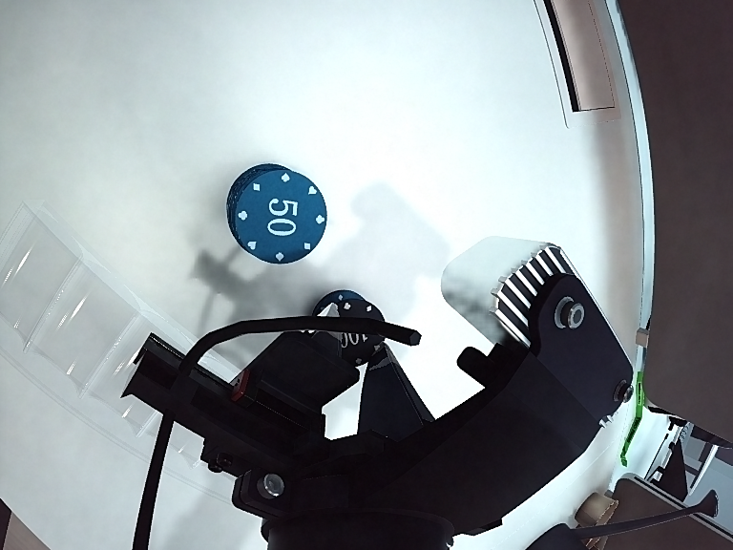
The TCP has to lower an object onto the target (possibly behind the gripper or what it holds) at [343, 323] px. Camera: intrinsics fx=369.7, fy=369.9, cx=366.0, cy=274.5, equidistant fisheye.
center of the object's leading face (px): (351, 332)
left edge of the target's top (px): (312, 327)
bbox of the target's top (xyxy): [312, 292, 372, 352]
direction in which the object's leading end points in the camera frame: [-0.34, -0.16, 0.93]
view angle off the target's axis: 28°
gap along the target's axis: 23.0 mm
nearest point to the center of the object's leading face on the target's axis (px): (358, 336)
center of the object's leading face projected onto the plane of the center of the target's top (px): (336, 319)
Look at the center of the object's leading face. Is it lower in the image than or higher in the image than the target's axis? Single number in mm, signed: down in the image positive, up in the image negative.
-2.8
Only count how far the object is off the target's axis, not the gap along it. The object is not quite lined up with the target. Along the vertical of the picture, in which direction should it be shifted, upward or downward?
Downward
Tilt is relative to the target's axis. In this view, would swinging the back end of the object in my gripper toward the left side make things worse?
Yes
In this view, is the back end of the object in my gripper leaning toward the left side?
Yes
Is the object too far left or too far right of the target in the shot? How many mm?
Left, 4.2 mm
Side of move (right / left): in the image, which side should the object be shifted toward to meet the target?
Right
